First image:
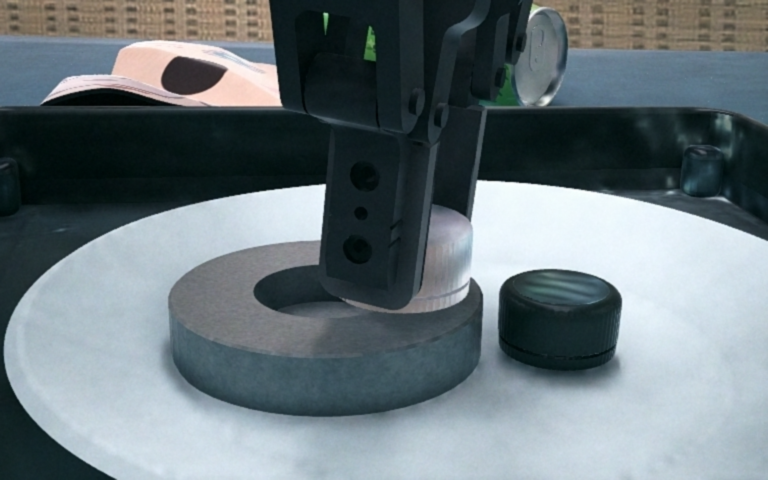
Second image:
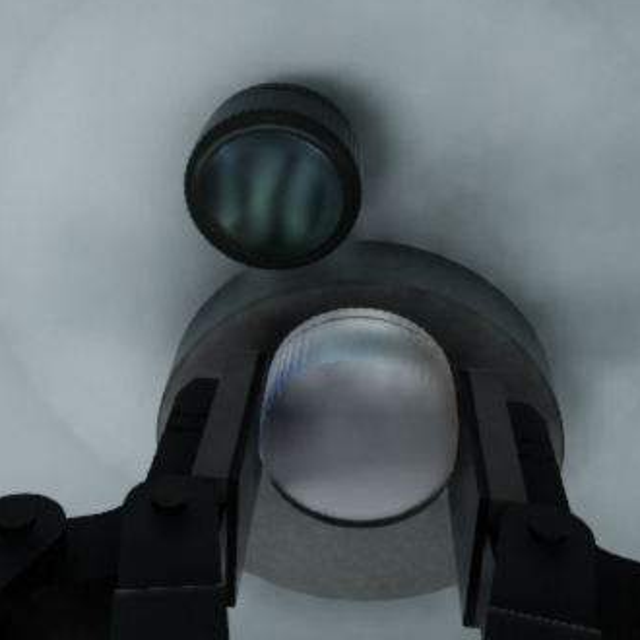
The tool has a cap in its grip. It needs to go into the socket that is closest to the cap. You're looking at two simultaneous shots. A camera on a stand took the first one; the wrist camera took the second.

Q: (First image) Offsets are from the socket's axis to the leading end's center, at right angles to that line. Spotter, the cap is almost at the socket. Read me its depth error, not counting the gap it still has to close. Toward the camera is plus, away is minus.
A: +5.9 mm

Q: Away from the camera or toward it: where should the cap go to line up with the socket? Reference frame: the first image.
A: Away from it

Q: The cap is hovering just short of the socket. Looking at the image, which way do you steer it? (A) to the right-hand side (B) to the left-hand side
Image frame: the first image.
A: B
